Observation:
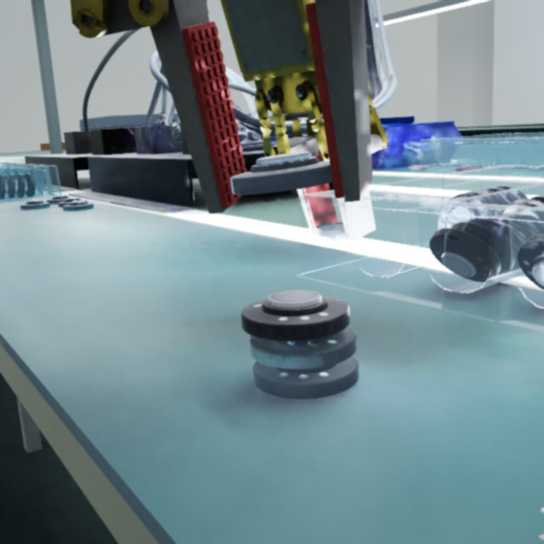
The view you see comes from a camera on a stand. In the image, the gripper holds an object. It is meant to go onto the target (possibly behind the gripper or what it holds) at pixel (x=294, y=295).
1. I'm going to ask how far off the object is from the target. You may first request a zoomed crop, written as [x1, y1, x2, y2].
[220, 90, 440, 310]
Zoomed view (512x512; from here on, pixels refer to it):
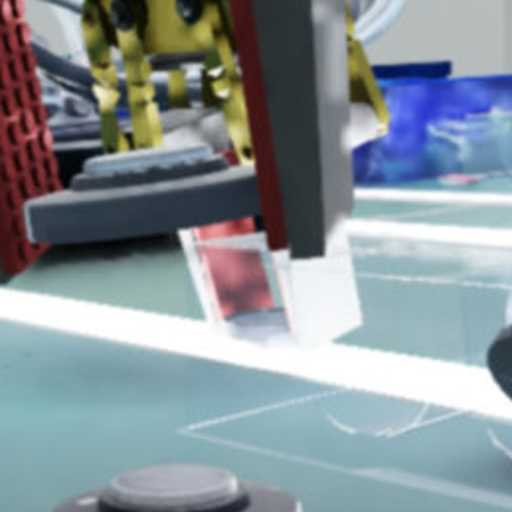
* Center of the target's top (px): [172, 477]
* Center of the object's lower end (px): [156, 222]
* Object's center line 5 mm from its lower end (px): [151, 186]
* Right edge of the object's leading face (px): [285, 203]
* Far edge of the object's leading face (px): [155, 211]
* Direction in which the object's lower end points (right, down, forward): [0.14, 0.97, 0.21]
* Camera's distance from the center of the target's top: 21.5 cm

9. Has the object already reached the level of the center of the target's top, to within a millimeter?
No
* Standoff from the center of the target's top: 36 mm
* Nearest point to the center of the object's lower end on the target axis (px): [159, 223]
